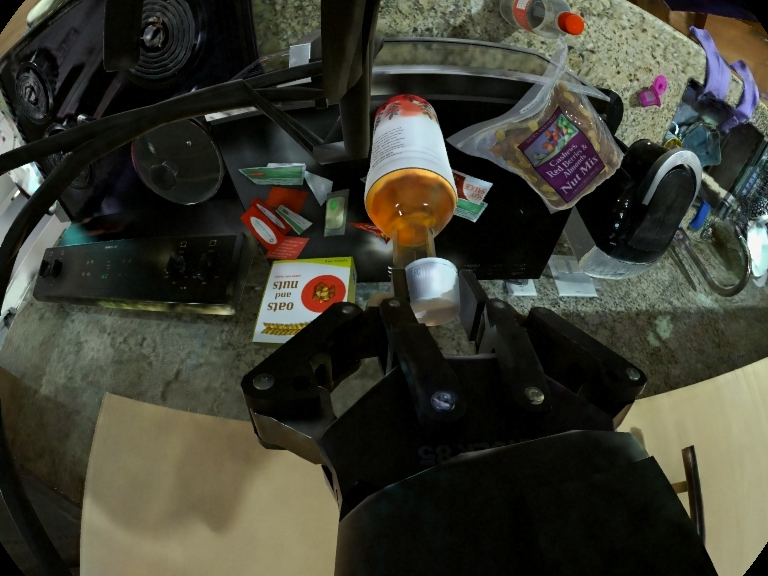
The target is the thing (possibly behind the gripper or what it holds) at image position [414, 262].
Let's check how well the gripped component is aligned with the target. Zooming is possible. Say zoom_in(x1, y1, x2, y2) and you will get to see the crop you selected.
zoom_in(360, 220, 480, 340)
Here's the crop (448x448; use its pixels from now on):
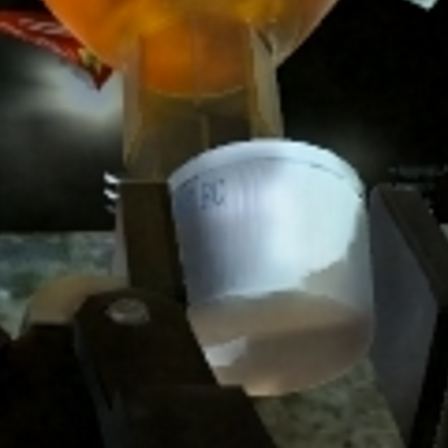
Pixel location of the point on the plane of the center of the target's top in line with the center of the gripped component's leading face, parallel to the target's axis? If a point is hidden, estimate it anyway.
[253, 137]
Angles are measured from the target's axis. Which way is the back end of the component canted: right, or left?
It's canted left.
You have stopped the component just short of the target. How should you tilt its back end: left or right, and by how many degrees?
Right, 2.4°
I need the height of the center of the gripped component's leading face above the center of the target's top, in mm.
13.7
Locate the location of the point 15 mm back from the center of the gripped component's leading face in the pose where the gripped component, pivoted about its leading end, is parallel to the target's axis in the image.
[270, 289]
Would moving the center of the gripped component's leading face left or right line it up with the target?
Left
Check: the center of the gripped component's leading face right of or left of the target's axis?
Right
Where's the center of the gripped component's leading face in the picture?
[261, 206]
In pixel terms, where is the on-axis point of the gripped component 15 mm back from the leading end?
[266, 291]
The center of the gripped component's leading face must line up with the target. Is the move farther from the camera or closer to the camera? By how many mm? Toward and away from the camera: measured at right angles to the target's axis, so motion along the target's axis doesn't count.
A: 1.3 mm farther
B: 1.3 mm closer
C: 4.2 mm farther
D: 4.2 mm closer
C
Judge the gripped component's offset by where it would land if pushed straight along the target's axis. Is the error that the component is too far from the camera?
No
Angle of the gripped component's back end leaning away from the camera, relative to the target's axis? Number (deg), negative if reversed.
1.5
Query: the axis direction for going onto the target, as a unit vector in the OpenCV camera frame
[0.00, -0.80, 0.59]
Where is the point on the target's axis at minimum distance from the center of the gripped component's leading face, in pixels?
[209, 228]
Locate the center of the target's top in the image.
[204, 159]
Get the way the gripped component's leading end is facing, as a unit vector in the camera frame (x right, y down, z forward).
[0.04, -0.82, 0.57]
